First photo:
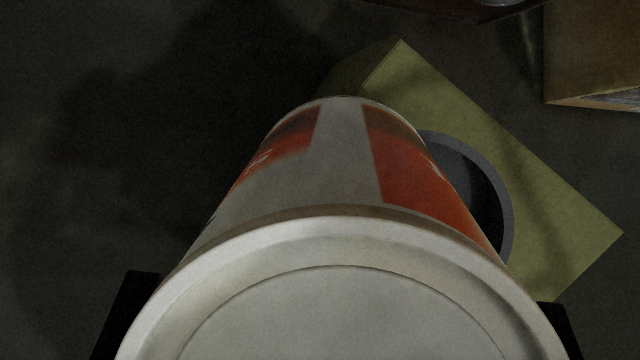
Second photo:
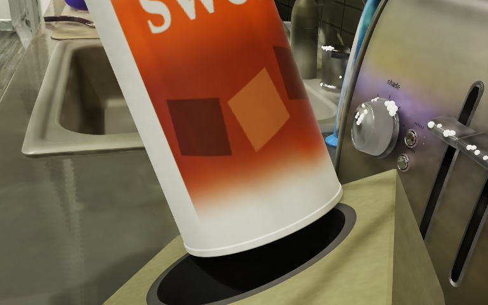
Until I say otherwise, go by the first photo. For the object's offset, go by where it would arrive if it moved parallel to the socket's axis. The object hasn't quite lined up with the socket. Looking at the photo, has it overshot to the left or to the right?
It has overshot to the left.
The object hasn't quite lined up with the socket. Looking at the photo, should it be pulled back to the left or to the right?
It should be pulled back to the right.
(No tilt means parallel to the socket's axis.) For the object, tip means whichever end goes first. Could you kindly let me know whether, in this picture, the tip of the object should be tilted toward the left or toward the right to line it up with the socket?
The tip should be tilted toward the right.
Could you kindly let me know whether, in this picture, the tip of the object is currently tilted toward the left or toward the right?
The tip is tilted toward the left.
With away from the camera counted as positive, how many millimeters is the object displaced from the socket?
-21.2 mm
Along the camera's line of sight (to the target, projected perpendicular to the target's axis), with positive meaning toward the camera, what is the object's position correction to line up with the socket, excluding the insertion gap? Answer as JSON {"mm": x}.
{"mm": -21.2}
